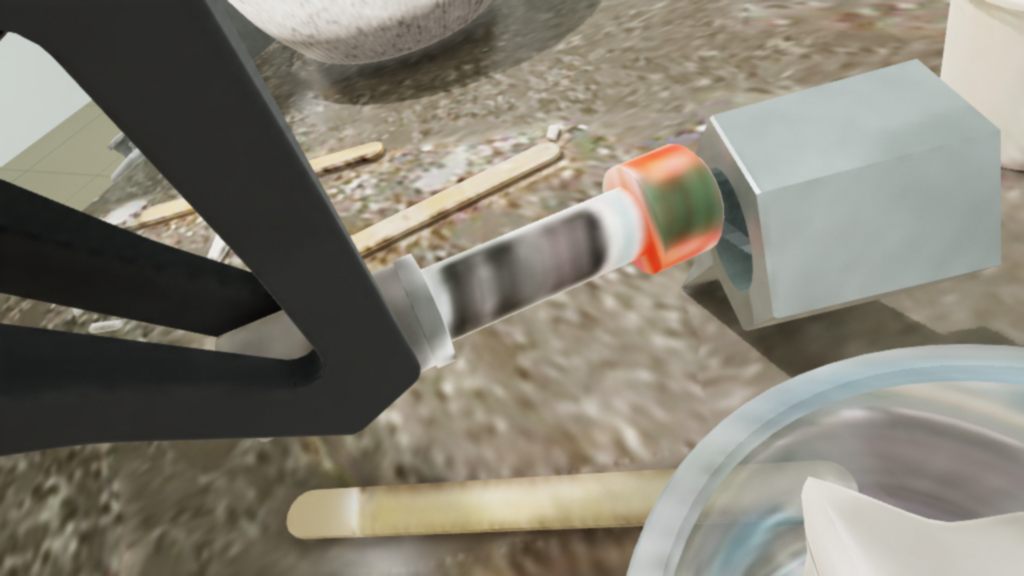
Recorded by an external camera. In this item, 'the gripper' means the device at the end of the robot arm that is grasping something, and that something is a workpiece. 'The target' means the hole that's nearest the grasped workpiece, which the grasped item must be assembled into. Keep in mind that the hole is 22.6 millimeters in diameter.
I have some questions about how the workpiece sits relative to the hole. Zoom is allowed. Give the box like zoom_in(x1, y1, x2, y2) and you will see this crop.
zoom_in(370, 0, 910, 540)
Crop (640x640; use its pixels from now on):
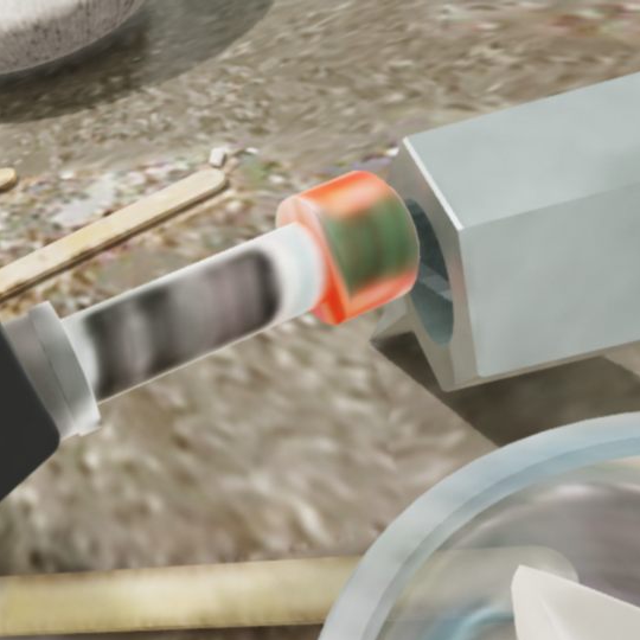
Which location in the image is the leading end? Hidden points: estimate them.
[382, 231]
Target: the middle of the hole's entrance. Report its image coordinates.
[423, 273]
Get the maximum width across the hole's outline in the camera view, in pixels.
154
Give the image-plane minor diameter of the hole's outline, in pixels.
42
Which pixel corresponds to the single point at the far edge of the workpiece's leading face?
[353, 243]
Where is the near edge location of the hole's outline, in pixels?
[447, 270]
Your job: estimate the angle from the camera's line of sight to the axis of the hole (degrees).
75
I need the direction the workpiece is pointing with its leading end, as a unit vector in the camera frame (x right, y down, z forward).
[0.90, -0.39, 0.19]
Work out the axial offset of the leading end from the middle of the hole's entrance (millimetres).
4.1
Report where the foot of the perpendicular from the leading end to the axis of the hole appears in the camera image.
[395, 280]
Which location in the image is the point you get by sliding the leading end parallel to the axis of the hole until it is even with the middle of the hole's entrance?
[410, 224]
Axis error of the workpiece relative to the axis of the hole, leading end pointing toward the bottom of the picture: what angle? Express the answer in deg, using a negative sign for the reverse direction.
-8
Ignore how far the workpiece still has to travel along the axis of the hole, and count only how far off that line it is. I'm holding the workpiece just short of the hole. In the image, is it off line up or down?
up
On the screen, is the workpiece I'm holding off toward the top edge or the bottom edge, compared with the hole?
top
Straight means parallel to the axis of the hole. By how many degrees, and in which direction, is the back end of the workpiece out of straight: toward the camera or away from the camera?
17°, toward the camera
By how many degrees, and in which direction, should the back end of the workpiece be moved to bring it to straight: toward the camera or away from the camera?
17°, away from the camera
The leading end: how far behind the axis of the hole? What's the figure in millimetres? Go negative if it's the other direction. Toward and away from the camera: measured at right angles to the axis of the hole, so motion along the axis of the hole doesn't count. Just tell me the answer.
+0.8
